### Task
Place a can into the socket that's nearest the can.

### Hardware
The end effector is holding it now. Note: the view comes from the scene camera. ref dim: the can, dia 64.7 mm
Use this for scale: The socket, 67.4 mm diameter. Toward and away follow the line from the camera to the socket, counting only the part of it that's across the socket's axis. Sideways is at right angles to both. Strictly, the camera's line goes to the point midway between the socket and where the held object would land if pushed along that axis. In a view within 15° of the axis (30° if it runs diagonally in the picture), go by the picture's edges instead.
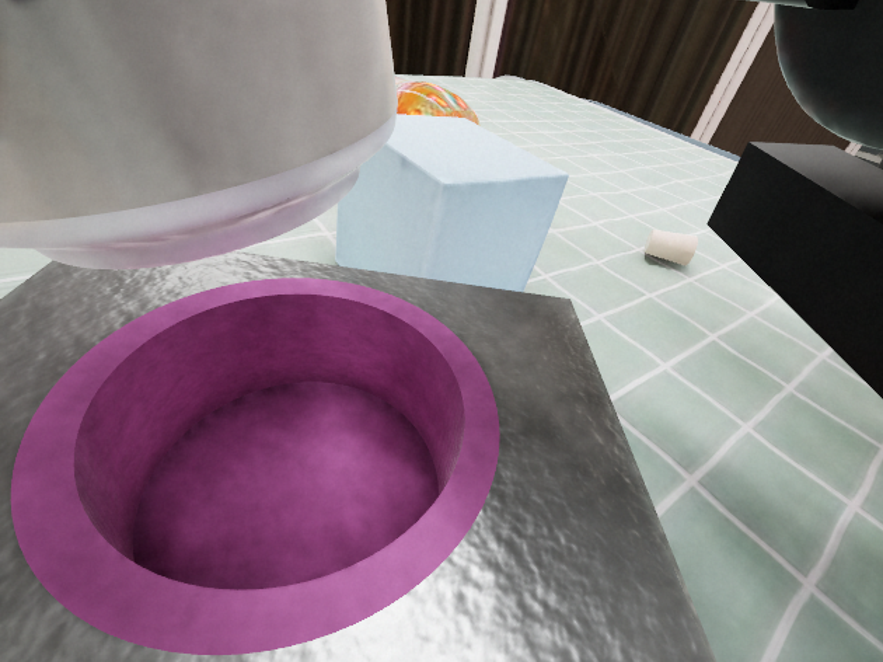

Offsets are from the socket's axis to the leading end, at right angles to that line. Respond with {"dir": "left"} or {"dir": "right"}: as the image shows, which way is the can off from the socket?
{"dir": "left"}
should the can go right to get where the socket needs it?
yes
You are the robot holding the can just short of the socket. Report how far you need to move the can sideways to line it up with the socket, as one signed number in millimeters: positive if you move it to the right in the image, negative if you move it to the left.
+9.1 mm
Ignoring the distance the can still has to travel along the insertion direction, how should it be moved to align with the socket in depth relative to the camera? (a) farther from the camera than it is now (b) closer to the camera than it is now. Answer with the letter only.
b
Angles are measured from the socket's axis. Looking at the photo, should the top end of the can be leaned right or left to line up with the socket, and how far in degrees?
Right, 13.0°
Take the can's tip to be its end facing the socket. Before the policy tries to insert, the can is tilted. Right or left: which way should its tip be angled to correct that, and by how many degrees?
Left, 13.0 degrees
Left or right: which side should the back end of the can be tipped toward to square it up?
Right
